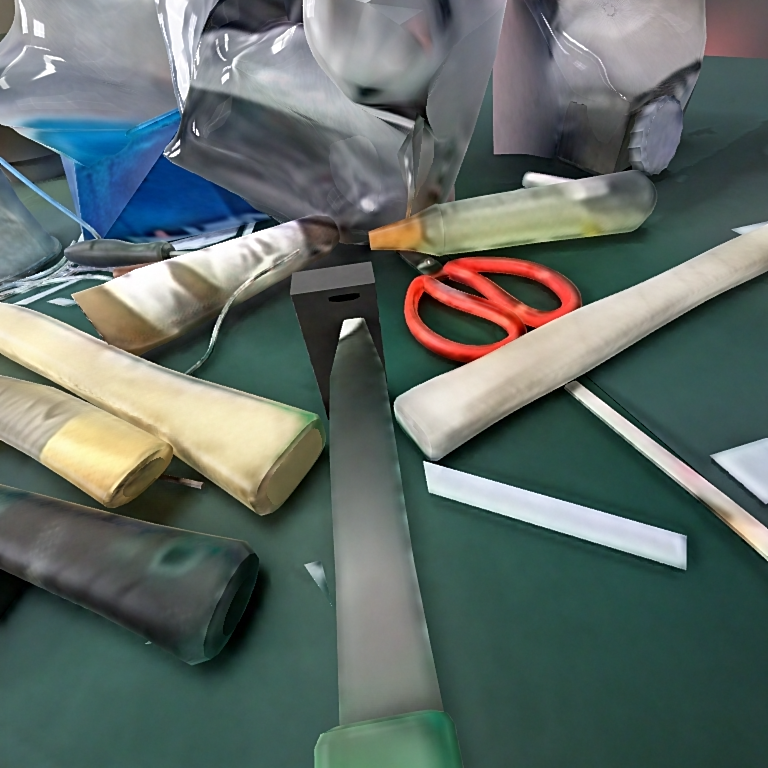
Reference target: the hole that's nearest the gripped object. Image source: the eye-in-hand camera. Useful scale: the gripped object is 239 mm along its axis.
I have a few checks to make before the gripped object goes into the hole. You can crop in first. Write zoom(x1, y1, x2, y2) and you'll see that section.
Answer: zoom(270, 270, 390, 390)
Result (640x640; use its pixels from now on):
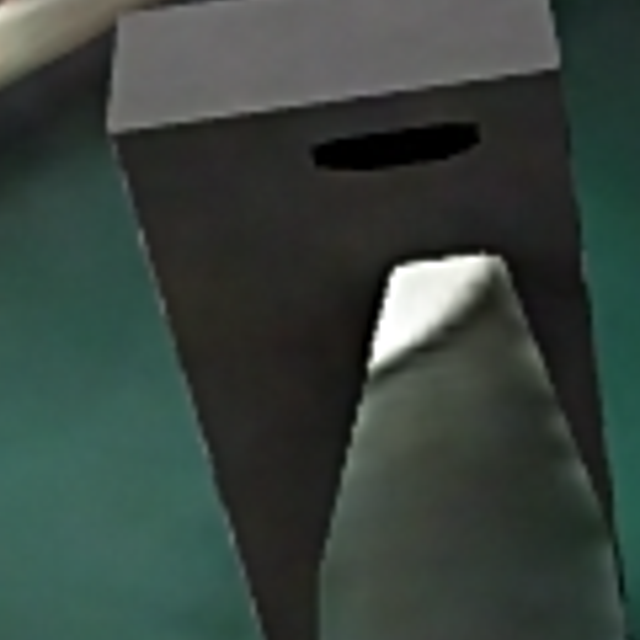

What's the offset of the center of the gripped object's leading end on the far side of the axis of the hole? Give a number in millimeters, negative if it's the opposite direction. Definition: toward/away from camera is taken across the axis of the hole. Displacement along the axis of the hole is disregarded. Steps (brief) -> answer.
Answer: Leading end at (447, 268), hole at (396, 148)
Gap along the axis ≈ 2.1 mm
Pushed straight in, it lands at (445, 252)
Its miss has a component of 107.1 px to the far side
Scale that way ≈ 11.5 px/mm
Offset = 107.1 / 11.5 = 9.3 mm
So: 9.3

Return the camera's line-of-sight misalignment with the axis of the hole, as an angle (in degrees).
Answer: 31 degrees

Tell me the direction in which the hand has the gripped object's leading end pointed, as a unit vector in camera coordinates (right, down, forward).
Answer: [-0.13, -0.68, 0.72]

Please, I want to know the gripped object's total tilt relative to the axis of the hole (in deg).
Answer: 1 degree
